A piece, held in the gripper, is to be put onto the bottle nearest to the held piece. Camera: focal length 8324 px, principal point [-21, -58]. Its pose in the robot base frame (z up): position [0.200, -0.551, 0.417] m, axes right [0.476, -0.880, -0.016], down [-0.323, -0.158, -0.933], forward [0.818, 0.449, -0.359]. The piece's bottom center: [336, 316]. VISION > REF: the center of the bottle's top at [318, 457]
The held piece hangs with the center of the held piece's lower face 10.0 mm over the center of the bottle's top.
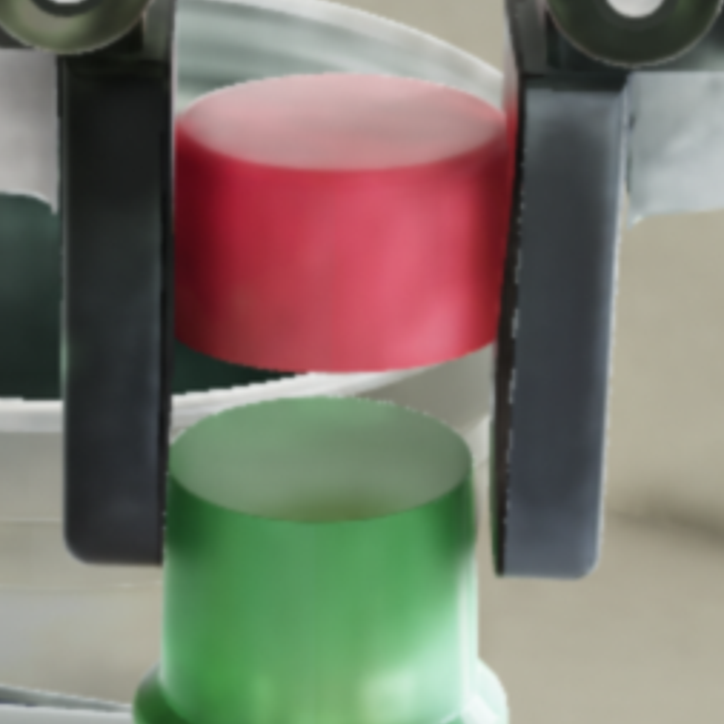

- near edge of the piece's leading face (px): [336, 376]
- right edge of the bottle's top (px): [474, 457]
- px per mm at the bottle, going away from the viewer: 6.1
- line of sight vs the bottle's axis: 65.4°
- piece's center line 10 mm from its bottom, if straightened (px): [336, 180]
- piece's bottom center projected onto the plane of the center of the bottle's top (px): [336, 450]
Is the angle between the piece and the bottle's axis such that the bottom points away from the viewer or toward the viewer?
toward
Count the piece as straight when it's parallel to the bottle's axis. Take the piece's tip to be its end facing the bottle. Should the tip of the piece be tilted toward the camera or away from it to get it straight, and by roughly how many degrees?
Away from the camera, 4.4°
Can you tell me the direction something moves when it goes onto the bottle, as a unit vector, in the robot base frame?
[0.00, 0.00, -1.00]
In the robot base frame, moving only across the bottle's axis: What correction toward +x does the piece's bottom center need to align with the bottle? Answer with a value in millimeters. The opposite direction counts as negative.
-1.6
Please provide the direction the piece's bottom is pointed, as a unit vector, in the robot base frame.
[-0.07, -0.03, -1.00]
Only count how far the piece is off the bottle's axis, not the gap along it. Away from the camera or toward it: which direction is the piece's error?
Away from the camera.
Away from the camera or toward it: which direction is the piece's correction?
Toward the camera.
